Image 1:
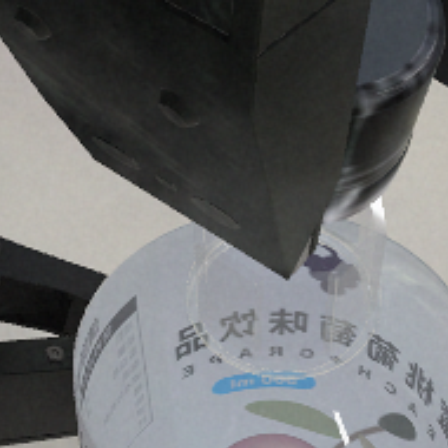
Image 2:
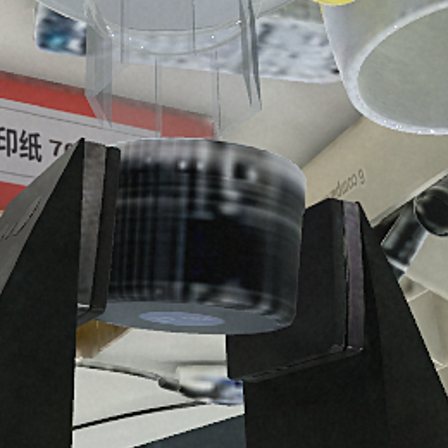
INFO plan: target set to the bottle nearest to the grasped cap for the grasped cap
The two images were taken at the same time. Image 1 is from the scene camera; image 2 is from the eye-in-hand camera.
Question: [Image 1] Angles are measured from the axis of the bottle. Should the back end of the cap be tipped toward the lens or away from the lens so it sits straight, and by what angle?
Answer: Away from the lens, 6°
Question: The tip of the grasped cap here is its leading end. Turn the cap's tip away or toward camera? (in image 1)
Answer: toward
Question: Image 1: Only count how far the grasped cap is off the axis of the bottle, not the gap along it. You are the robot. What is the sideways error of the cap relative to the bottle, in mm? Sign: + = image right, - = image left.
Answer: -1.7 mm
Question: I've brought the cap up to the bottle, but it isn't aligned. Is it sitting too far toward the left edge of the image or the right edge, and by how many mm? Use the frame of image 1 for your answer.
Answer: The left edge, 1.7 mm
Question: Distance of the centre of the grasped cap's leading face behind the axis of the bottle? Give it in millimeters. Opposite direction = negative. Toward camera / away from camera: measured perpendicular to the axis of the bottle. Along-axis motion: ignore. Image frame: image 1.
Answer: +2.1
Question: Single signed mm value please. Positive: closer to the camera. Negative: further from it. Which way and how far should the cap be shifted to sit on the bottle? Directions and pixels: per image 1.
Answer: 2.1
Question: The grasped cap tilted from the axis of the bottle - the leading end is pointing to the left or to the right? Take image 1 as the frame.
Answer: left
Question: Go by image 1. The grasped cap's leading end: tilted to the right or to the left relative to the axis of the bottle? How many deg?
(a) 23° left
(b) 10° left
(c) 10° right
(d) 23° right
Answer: b
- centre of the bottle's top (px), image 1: [287, 207]
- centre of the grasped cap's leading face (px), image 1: [275, 120]
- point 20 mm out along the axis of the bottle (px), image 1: [291, 87]
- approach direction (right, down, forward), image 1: [-0.02, 0.56, 0.83]
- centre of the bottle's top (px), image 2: [173, 103]
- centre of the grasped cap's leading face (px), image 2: [189, 174]
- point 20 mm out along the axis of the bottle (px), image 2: [177, 226]
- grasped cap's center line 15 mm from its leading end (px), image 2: [183, 280]
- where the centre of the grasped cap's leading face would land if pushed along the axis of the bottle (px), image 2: [186, 96]
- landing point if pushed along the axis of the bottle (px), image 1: [274, 195]
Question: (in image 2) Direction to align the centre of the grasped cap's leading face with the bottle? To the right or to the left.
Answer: left
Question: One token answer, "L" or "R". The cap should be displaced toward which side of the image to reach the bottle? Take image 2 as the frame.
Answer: L
